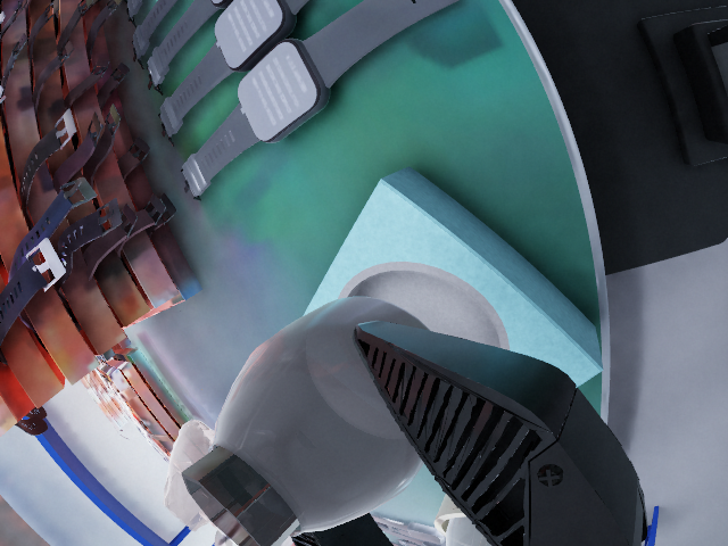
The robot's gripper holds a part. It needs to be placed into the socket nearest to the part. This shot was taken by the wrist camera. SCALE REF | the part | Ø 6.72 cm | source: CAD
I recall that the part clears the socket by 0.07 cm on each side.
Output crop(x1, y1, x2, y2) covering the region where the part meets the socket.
crop(90, 146, 490, 546)
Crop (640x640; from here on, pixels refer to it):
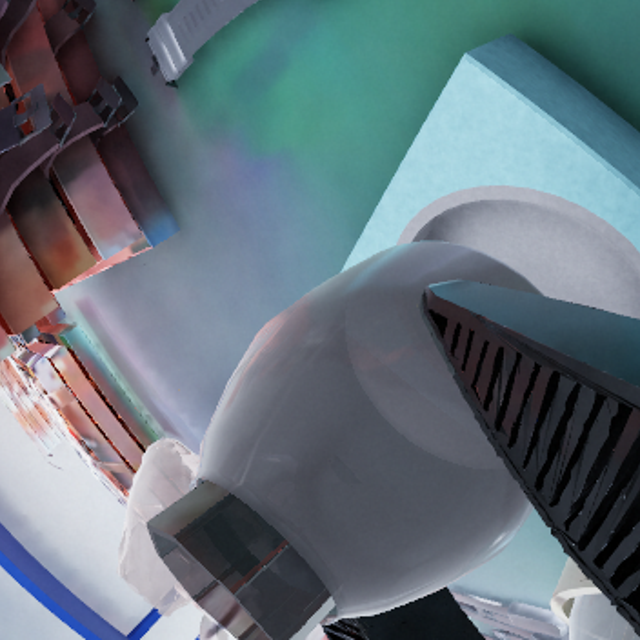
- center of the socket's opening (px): [520, 323]
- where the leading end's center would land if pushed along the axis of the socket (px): [476, 331]
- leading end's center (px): [453, 366]
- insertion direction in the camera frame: [0.46, -0.44, 0.78]
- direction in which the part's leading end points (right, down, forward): [0.48, -0.23, 0.85]

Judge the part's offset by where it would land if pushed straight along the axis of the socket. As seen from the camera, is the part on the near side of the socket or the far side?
far

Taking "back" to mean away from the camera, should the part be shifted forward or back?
forward
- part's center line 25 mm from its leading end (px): [399, 422]
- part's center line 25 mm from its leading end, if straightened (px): [403, 439]
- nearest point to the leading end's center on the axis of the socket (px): [499, 360]

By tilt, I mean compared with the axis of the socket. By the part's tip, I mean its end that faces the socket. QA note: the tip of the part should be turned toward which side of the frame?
Left

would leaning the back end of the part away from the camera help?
yes

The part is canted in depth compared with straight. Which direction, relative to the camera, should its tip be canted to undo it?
Toward the camera
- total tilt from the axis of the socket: 12.6°
